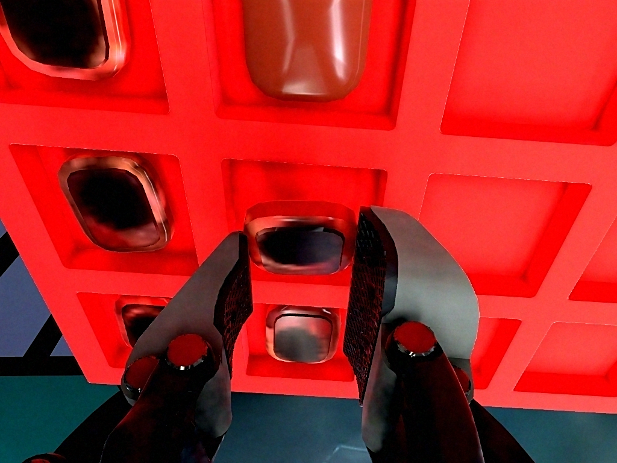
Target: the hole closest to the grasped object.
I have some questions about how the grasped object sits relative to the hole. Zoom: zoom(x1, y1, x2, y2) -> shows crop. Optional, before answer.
zoom(140, 50, 440, 350)
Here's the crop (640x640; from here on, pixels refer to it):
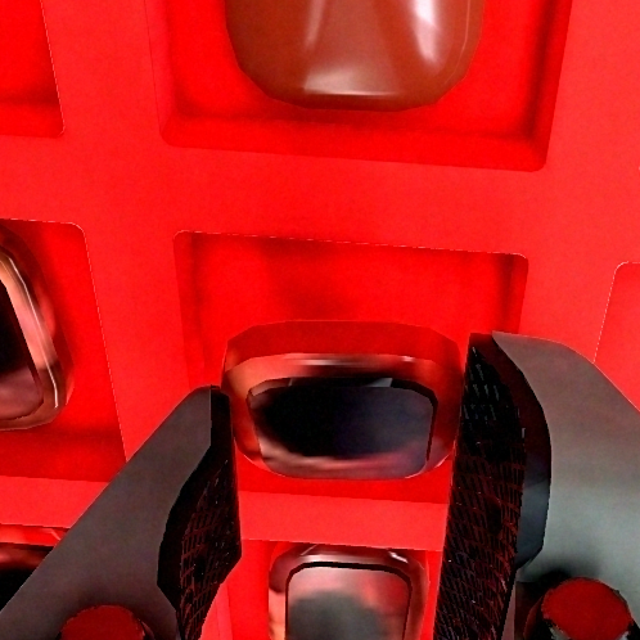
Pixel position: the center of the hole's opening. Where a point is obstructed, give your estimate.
(348, 385)
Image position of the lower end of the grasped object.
(344, 378)
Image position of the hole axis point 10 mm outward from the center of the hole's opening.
(346, 425)
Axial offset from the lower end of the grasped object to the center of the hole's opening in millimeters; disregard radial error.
9.8 mm
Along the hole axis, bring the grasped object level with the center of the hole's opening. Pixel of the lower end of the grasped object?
(347, 340)
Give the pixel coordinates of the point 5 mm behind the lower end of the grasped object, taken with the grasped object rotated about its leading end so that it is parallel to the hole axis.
(343, 400)
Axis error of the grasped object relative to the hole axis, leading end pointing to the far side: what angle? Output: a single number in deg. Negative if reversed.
-24
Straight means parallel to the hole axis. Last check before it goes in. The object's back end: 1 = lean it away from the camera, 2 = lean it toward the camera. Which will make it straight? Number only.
2
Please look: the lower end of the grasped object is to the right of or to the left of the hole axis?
Left
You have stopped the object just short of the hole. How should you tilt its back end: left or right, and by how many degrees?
Left, 2°
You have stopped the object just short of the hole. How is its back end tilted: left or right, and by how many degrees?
Right, 2°
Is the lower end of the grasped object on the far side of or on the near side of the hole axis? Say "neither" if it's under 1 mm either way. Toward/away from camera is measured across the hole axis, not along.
Near side
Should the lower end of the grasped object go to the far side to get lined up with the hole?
Yes
